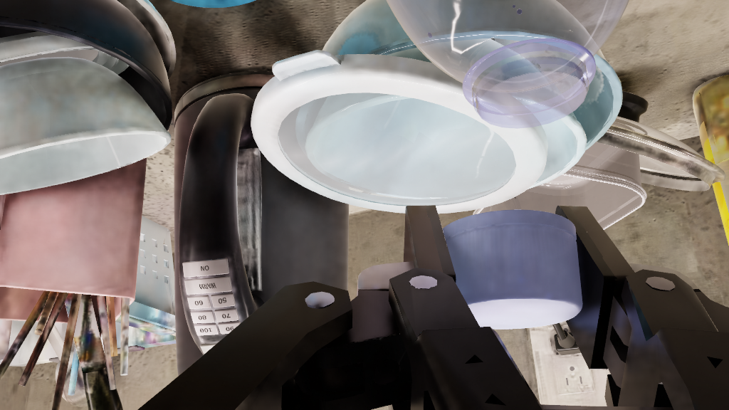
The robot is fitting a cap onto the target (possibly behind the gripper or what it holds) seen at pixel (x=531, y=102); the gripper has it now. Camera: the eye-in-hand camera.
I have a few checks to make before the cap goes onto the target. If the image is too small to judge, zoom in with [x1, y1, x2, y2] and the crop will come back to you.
[320, 40, 670, 390]
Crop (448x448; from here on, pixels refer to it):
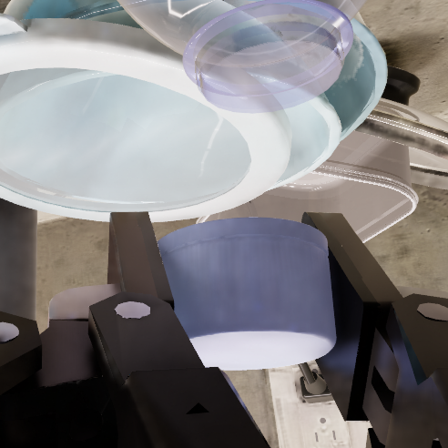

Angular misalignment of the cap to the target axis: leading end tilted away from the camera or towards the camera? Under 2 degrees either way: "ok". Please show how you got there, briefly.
If it were straight, the cap would be seen about 70° from end-on
It's seen about 71° from end-on
Its tail end leans 71 - 70 = 1° away from the camera, so its leading end points towards the camera
Final answer: ok

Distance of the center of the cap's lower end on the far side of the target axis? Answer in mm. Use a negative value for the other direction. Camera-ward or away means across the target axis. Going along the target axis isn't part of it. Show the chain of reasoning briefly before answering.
Leading end at (237, 248), target at (270, 79)
Gap along the axis ≈ 29.7 mm
Pushed straight on, it lands at (217, 100)
Its miss has a component of 11.7 px away from the camera
Scale that way ≈ 2.67 px/mm
Offset = 11.7 / 2.67 = 4.4 mm
Final answer: 4.4

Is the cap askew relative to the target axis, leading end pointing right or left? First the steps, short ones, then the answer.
Leading end at (237, 248)
10 mm back along its center line: (242, 303)
If it were straight, that would be at (245, 303)
The difference has a component of 3.2 px left
At about 5.96 px/mm, that's 3.2 / 5.96 = 0.5 mm
Its tail end leans asin(0.5 / 10) = 3° that way, so its leading end points right
Final answer: Right
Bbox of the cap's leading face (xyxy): [151, 216, 327, 275]
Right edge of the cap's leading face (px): (327, 240)
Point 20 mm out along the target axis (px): (286, 179)
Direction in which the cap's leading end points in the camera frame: [0.00, -0.93, 0.38]
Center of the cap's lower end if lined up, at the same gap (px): (295, 231)
